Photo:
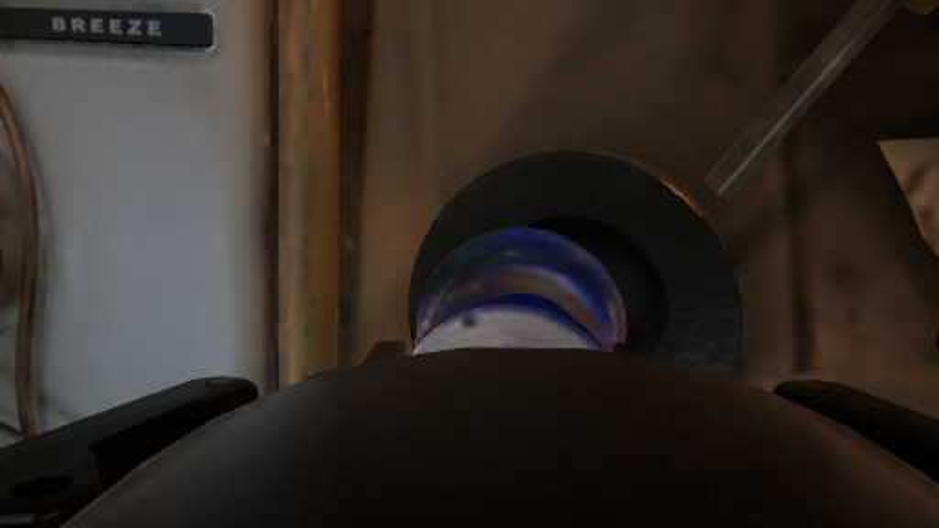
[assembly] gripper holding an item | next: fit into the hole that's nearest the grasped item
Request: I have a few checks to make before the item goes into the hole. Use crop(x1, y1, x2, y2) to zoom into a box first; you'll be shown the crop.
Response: crop(320, 100, 730, 510)
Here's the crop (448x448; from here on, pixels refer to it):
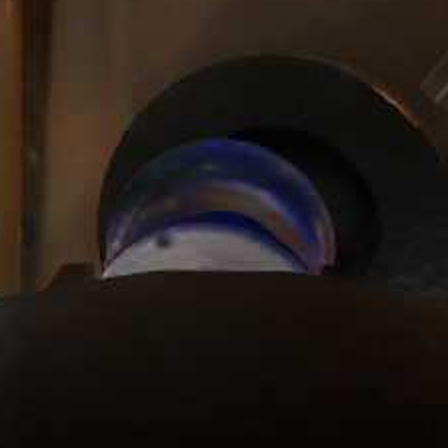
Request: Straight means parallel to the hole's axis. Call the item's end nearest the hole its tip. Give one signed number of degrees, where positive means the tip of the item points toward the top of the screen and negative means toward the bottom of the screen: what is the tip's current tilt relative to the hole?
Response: 6
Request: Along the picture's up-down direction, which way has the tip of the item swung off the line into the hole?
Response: Upward
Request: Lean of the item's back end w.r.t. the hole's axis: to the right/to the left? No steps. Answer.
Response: Right
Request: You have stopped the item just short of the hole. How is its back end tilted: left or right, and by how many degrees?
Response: Right, 13°
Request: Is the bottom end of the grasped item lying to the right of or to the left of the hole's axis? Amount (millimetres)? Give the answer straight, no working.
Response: Left, 9 mm
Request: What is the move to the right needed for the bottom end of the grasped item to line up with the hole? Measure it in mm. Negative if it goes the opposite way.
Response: +9
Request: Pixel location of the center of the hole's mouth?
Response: [266, 240]
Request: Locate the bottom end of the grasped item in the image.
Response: [215, 256]
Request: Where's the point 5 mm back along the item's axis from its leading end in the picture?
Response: [215, 263]
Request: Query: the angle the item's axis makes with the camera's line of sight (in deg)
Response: 21°
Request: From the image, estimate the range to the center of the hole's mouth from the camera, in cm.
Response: 20.3 cm
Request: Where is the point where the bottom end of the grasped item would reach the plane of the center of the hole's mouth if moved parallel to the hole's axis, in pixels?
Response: [231, 239]
